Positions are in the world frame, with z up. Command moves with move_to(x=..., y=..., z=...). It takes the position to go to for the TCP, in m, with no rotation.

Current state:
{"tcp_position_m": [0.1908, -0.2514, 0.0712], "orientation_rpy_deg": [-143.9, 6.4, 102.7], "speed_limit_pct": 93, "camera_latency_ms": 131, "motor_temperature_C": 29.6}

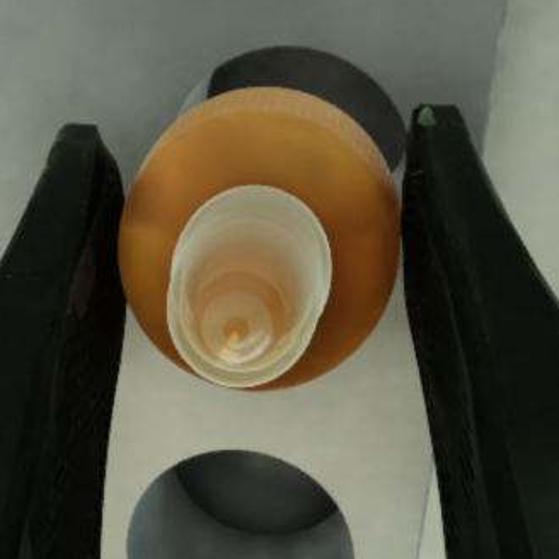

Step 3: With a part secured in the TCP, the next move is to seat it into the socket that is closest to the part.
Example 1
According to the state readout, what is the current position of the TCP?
[0.1908, -0.2514, 0.0712]
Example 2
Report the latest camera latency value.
131 ms
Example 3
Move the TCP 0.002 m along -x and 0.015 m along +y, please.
move_to(x=0.1888, y=-0.2364, z=0.0712)
